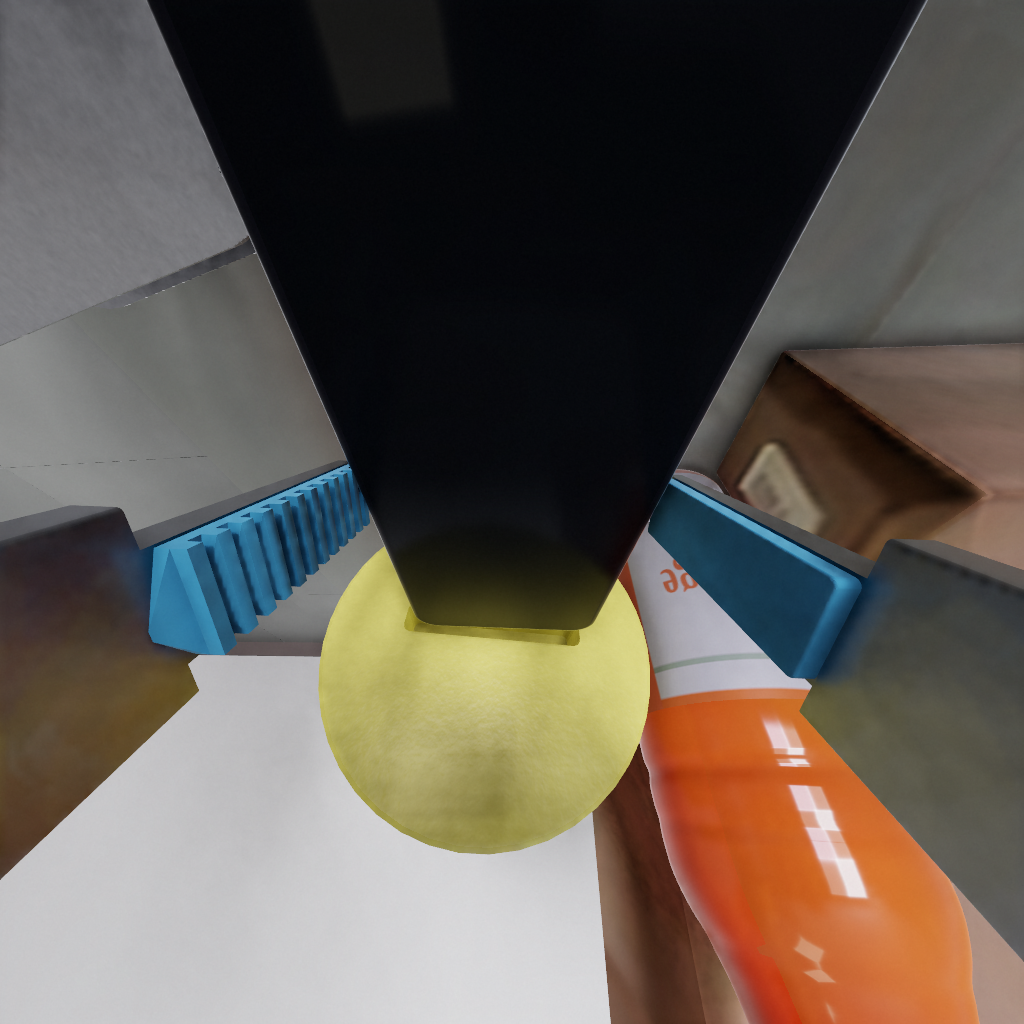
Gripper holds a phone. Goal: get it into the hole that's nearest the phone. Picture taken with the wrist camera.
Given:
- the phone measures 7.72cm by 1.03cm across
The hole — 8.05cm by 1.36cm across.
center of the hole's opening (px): [493, 624]
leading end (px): [504, 619]
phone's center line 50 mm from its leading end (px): [507, 555]
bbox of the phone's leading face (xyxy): [429, 606, 578, 631]
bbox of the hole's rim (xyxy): [402, 602, 580, 646]
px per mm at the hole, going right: 2.2
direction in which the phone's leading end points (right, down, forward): [-0.03, 0.68, 0.73]
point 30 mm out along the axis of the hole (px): [499, 592]
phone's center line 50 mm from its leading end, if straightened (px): [519, 555]
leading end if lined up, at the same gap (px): [494, 619]
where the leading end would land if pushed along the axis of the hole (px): [503, 623]
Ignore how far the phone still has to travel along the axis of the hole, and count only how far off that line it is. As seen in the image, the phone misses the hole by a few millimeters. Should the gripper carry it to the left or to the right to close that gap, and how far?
To the left, 4.4 mm
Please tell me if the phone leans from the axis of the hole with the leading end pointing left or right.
right
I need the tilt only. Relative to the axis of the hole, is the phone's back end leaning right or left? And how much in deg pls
left, 4 degrees
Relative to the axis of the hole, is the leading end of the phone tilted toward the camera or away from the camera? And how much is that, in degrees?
away, 1 degree
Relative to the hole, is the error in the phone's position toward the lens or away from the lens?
Away from the lens
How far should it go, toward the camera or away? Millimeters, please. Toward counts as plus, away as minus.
+1.1 mm
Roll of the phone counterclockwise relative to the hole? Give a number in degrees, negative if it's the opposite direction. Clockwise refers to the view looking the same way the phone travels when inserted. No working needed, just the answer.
1
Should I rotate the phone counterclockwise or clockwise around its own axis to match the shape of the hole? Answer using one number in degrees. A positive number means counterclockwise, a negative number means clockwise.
-1
